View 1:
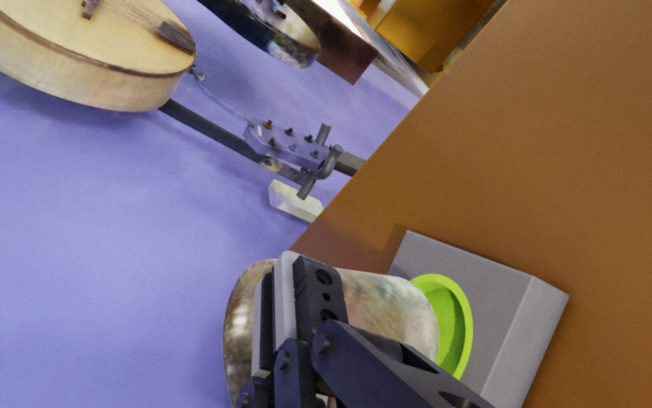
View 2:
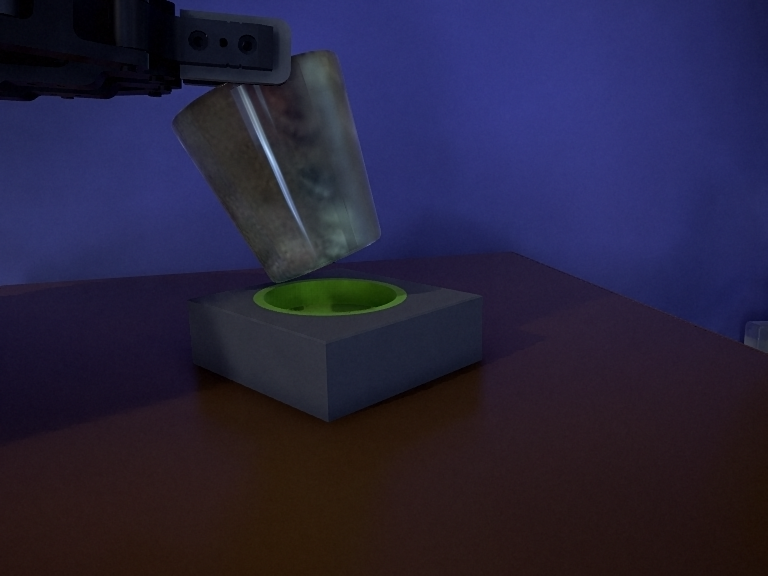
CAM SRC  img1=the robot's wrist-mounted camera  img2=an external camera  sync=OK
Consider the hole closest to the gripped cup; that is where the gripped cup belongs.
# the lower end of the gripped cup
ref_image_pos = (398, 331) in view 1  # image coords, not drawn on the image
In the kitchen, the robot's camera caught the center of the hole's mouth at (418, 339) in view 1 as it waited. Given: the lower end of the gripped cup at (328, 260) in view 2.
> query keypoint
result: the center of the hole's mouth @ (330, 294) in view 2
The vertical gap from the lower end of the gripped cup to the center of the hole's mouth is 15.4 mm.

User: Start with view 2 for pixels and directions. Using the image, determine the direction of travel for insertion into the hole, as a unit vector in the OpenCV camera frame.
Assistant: [0.02, 0.97, 0.23]
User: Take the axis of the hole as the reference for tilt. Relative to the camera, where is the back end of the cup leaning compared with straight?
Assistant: Away from the camera
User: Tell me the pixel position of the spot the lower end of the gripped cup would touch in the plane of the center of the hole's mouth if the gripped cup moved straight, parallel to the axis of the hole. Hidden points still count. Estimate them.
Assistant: (329, 295)
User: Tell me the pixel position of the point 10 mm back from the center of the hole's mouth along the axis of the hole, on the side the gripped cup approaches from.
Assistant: (329, 272)
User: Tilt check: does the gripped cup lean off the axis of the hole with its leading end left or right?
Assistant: right
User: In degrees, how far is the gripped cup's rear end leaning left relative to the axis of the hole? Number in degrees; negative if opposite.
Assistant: +22
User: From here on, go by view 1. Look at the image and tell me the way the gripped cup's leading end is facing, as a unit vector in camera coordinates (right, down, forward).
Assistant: [0.75, 0.01, 0.66]
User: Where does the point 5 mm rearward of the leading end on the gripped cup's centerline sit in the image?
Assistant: (391, 332)
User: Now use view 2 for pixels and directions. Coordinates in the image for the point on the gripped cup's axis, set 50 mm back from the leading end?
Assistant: (279, 150)
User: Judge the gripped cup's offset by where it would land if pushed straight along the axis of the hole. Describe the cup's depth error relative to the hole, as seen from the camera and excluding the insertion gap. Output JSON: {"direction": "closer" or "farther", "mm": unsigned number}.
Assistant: {"direction": "closer", "mm": 1.2}
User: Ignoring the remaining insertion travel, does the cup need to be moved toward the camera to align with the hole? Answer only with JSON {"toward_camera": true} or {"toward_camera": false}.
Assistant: {"toward_camera": false}
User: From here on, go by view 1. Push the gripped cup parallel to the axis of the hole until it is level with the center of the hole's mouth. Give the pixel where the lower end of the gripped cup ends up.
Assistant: (420, 338)
